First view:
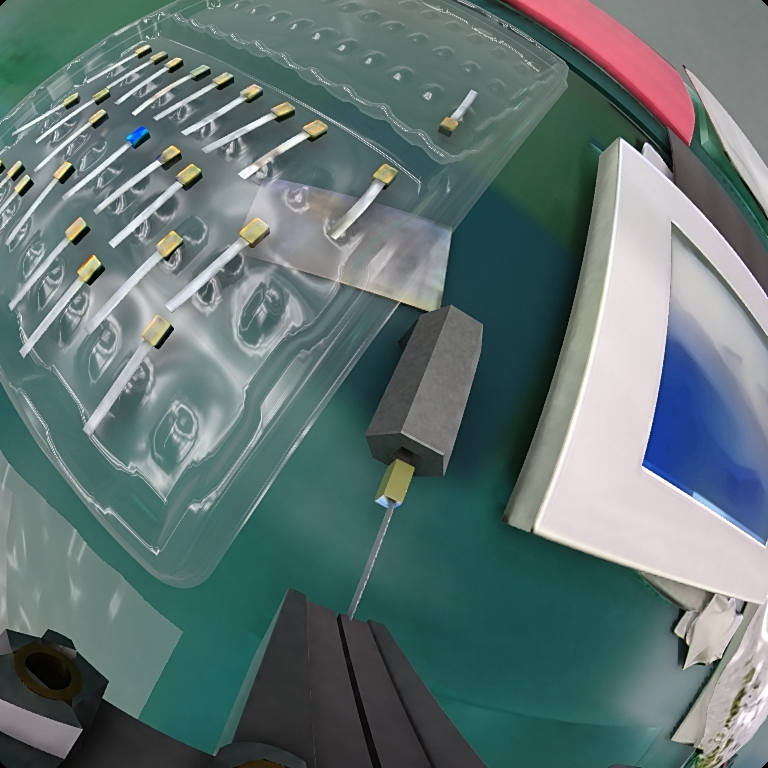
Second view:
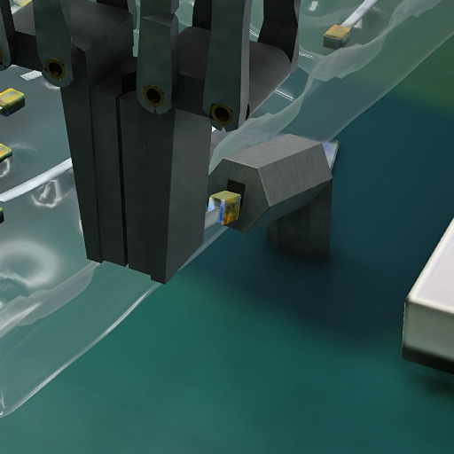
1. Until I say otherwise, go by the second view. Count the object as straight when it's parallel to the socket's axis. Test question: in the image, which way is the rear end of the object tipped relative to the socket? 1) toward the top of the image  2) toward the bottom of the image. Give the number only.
1

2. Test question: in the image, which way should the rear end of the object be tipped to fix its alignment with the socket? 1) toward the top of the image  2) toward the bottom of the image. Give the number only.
2

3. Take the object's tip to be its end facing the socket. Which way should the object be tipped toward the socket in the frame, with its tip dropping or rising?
rising

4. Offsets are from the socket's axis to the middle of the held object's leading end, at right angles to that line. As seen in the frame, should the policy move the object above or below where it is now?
Above

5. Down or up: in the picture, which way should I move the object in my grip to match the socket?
up

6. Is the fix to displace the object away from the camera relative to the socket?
No

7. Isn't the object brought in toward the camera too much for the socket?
No
